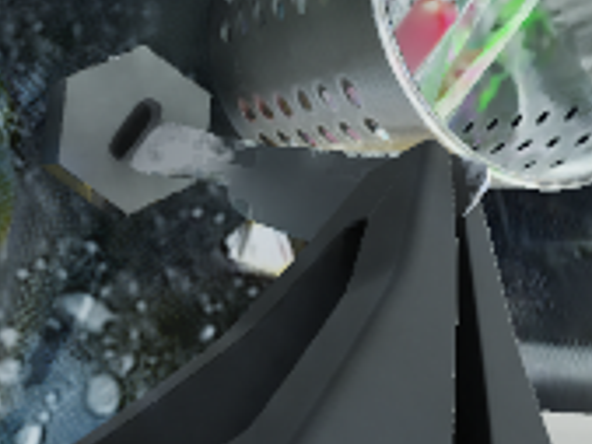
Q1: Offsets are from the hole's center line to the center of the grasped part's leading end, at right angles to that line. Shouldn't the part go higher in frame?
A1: Yes
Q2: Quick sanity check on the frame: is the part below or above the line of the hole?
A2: Below
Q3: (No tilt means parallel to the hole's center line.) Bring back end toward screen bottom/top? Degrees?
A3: Toward screen top, 4°
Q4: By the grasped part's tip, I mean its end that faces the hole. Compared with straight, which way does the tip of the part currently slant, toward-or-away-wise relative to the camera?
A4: Away from the camera
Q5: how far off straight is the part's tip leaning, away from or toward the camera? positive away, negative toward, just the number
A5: +6°
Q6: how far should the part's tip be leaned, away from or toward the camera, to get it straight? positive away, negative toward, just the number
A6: -6°
